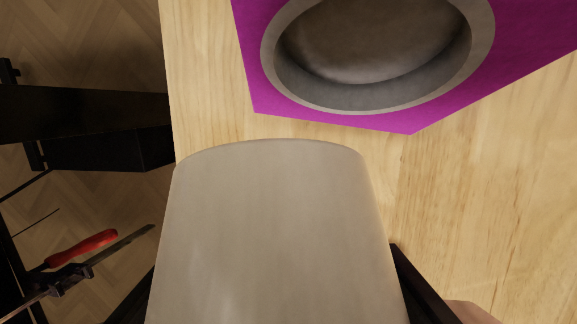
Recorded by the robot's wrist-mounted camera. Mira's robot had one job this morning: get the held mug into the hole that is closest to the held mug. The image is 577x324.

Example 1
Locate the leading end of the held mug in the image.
[273, 173]
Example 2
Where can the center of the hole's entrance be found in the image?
[359, 72]
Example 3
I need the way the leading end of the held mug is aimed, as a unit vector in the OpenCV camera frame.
[-0.07, -0.95, 0.31]
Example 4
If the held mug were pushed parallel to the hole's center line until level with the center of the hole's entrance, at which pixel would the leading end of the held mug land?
[288, 66]
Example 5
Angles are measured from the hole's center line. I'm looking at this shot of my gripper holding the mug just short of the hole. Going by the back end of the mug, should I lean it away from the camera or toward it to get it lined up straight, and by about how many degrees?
Away from the camera, 6°
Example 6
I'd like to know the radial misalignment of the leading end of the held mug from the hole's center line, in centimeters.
3.03 cm
